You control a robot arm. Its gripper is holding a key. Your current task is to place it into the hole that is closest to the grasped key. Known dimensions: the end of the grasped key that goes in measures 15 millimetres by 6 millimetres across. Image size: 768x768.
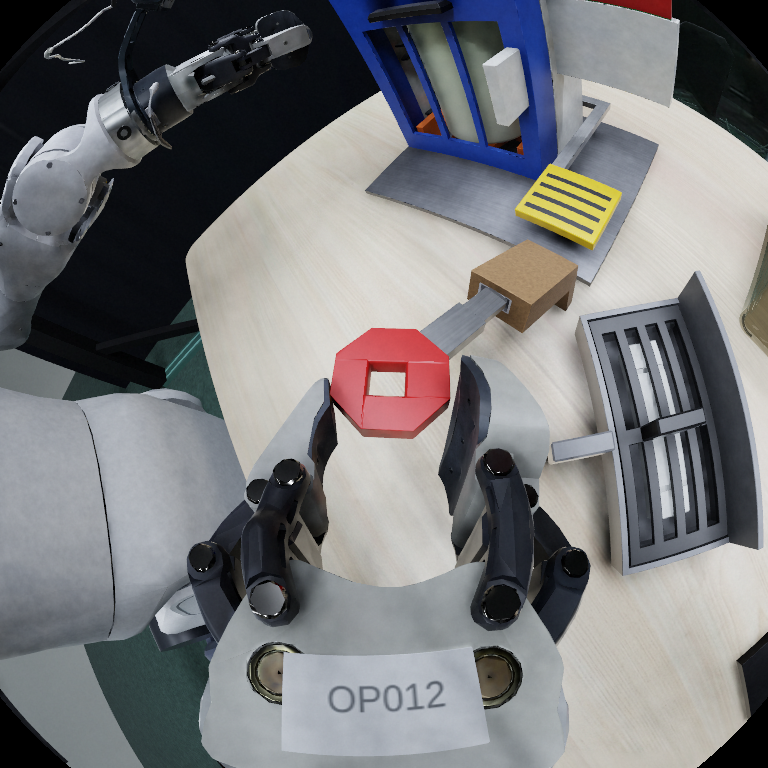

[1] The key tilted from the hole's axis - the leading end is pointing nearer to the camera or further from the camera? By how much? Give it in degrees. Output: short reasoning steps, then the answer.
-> Leading end at [499, 294]
50 mm back along its center line: [419, 357]
If it were straight, that would be at [422, 348]
The difference has a component of 7.9 px further from the camera
At about 1.4 px/mm, that's 7.9 / 1.4 = 5.6 mm
Its rear end leans asin(5.6 / 50) = 6° that way, so its leading end points nearer to the camera
Answer: nearer, 6°
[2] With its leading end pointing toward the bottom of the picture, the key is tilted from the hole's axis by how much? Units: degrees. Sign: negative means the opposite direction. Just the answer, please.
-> -3
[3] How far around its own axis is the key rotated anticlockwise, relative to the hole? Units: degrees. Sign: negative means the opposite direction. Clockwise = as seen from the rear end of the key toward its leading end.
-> -7
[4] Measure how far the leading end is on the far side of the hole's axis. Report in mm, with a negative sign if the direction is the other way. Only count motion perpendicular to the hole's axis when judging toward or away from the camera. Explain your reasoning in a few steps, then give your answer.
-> Leading end at [499, 294], hole at [494, 297]
Gap along the axis ≈ 2.0 mm
Pushed straight in, it lands at [501, 293]
Its miss has a component of 8.8 px nearer to the camera
Scale that way ≈ 1.57 px/mm
Offset = 8.8 / 1.57 = 5.6 mm
Answer: -5.6
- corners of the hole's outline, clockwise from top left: [481, 283], [509, 300], [506, 312], [479, 296]
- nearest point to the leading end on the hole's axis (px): [491, 299]
